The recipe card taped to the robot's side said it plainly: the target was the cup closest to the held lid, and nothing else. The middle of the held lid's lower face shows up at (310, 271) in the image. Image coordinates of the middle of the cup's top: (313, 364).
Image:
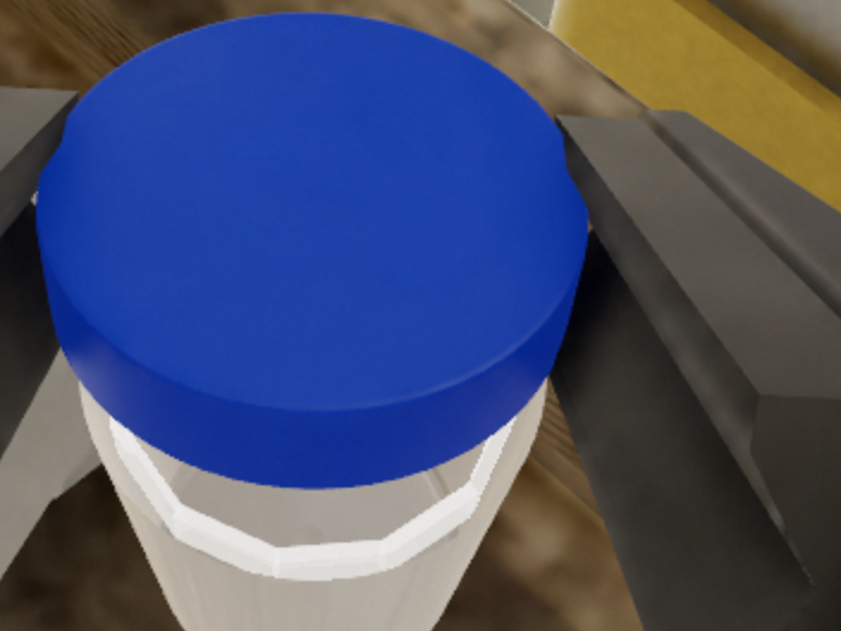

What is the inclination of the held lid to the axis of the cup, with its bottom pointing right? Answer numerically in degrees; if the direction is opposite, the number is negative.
-1

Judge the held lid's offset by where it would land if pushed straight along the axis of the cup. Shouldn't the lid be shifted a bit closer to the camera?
Yes

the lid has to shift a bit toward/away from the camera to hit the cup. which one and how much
toward, 3.4 mm

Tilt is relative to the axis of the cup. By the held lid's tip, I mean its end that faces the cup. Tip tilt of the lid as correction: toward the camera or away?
As correction, the tip should be tilted 12° away from the camera.

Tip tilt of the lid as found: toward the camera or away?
As found, the tip is tilted 12° toward the camera.

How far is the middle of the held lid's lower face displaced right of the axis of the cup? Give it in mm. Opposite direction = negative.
-0.5

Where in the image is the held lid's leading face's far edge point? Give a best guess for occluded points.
(315, 94)

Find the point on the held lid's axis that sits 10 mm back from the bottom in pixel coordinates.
(314, 190)

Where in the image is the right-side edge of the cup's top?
(522, 370)

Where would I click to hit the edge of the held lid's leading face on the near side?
(304, 489)

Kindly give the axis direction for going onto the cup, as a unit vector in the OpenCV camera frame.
[-0.02, 0.39, 0.92]

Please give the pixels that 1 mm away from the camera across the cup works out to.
9.6

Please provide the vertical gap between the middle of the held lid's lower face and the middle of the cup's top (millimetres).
11.8

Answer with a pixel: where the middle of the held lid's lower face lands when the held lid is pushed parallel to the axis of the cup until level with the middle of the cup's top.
(309, 332)

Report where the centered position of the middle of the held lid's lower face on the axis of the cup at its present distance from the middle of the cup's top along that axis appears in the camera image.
(315, 305)

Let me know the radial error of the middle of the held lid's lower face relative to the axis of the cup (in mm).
3.4
